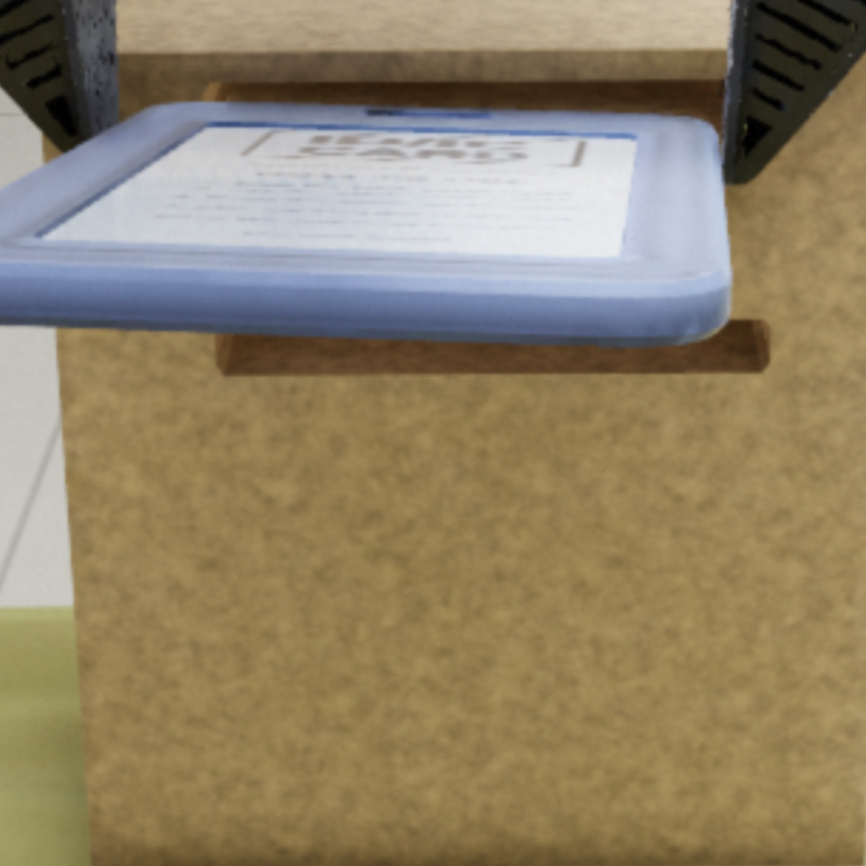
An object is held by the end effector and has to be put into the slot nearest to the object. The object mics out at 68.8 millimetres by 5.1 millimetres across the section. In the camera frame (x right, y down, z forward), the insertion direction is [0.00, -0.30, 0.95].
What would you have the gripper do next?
Swing the object's rear end 5° right and 12° to the far side, pivoting on its leading end. Shift the object 7 mm right. Then push it straight in.
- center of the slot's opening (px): (489, 110)
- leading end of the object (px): (434, 127)
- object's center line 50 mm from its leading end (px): (384, 189)
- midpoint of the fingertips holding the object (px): (412, 228)
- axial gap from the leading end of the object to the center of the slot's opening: 6 mm
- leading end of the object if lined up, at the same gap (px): (489, 125)
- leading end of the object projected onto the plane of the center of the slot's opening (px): (435, 111)
